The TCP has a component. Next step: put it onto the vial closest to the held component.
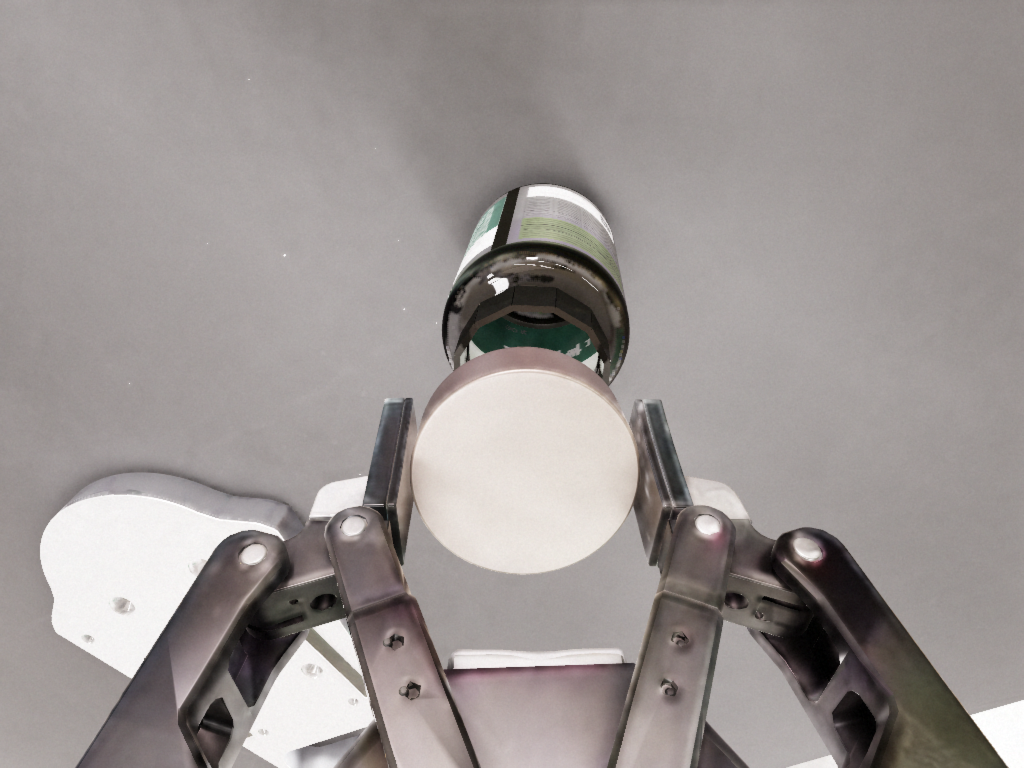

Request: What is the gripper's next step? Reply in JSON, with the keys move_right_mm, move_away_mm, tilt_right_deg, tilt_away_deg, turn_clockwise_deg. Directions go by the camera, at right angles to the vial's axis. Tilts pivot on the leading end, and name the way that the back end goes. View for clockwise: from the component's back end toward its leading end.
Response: {"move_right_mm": 0.5, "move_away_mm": -2.0, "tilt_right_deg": -4, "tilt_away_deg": 10, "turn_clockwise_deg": 0}
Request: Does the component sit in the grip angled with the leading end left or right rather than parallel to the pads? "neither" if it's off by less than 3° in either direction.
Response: neither
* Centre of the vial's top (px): (531,377)
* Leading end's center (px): (522,445)
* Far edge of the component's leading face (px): (515,534)
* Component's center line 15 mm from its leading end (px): (524,472)
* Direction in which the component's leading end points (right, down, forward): [-0.02, -0.35, 0.94]
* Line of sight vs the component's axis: 26°
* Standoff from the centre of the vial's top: 32.8 mm
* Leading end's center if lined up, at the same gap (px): (525,439)
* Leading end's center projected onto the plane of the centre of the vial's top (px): (528,382)
